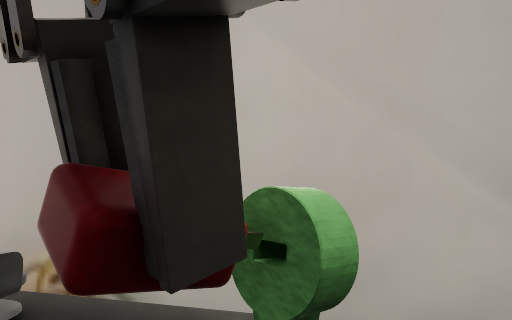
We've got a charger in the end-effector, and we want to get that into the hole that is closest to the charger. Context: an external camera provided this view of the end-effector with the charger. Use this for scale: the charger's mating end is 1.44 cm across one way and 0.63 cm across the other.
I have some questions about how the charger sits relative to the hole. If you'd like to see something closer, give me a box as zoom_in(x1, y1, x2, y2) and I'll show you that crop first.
zoom_in(120, 110, 330, 320)
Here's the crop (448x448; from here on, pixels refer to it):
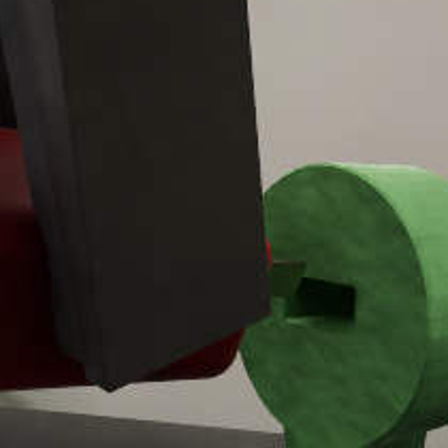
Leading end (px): (276, 258)
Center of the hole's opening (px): (318, 304)
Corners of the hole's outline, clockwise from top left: (285, 273), (356, 286), (354, 338), (283, 320)
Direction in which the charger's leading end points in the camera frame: [0.73, 0.14, 0.67]
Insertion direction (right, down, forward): [0.73, 0.07, 0.68]
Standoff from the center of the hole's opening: 1.8 mm
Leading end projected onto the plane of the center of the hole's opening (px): (284, 258)

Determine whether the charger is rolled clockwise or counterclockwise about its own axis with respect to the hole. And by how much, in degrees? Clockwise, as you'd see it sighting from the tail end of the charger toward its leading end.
23 degrees clockwise

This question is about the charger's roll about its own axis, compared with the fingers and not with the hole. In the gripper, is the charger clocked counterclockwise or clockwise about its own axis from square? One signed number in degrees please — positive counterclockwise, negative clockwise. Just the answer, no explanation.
-17

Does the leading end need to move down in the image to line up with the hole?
Yes

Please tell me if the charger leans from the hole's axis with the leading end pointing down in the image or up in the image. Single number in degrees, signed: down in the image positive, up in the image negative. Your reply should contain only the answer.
+4

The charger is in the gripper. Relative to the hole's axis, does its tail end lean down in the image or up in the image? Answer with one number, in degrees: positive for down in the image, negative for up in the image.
-4

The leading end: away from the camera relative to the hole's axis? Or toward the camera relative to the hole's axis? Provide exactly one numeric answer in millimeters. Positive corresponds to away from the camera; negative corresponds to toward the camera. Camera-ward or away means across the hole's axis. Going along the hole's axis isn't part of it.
+6.9

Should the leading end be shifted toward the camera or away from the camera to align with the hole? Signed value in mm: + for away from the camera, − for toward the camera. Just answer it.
-6.9
